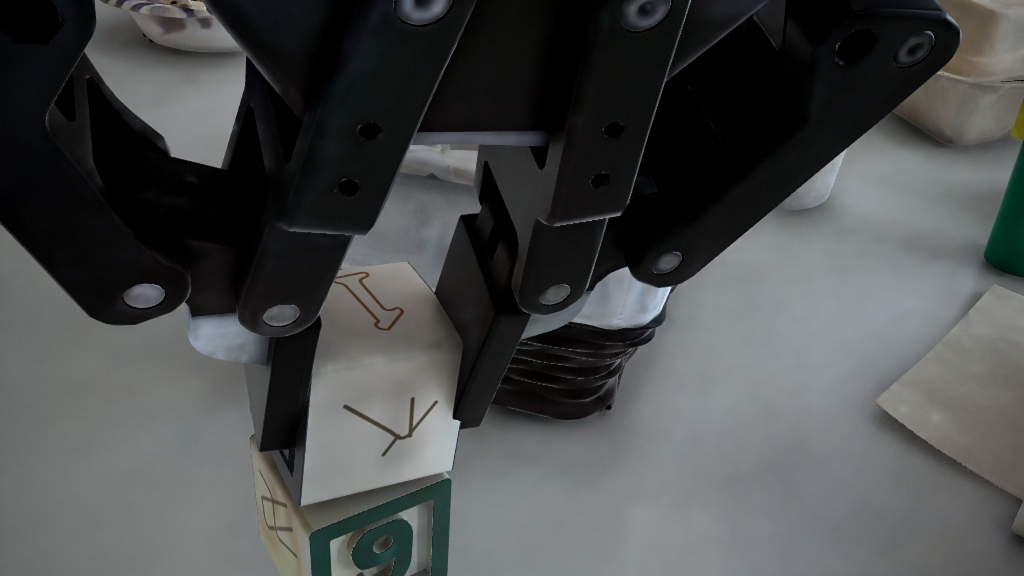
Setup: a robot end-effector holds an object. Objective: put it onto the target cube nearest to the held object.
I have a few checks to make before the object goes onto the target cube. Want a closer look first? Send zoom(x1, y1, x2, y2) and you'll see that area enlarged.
zoom(210, 256, 530, 576)
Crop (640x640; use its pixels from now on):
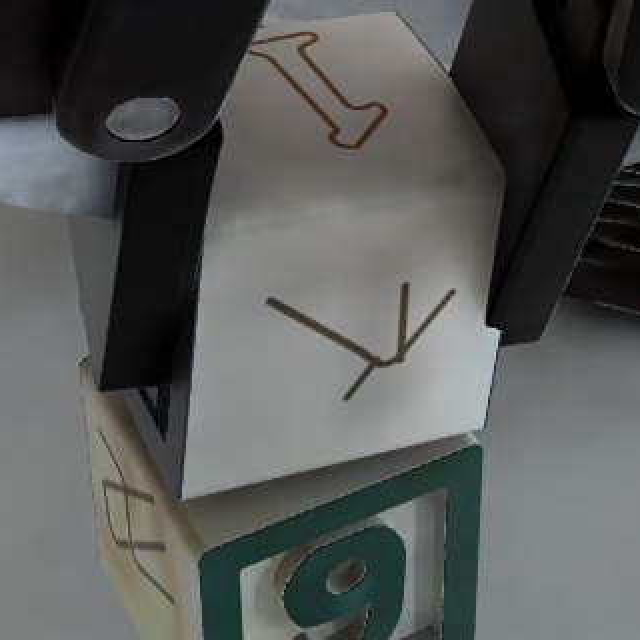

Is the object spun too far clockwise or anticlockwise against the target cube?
clockwise

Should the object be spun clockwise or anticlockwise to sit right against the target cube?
anticlockwise

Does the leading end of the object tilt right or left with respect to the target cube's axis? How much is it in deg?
Left, 6 degrees

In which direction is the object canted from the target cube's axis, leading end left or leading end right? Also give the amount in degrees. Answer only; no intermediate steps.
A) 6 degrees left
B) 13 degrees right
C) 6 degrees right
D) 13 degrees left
A

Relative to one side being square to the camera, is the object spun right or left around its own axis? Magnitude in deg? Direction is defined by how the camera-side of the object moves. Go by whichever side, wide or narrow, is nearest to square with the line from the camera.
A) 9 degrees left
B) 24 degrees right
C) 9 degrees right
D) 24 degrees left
B

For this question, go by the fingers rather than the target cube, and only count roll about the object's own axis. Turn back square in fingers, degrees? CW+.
+7°

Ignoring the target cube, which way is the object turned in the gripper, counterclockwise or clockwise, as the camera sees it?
It's turned counterclockwise in the gripper.

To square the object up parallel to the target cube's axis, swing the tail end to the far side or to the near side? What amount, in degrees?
Near side, 2 degrees

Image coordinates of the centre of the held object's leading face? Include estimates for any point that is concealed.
(278, 369)

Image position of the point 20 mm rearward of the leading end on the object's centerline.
(293, 200)

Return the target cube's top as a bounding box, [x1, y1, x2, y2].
[76, 267, 486, 554]

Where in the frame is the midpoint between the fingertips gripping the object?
(302, 276)

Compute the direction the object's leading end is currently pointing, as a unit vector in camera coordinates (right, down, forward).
[-0.15, 0.86, 0.49]

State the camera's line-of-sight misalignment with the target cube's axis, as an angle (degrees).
48 degrees

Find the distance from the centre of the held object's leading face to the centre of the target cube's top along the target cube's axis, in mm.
3.6 mm

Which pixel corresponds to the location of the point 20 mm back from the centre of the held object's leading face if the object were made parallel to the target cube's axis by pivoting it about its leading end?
(269, 204)
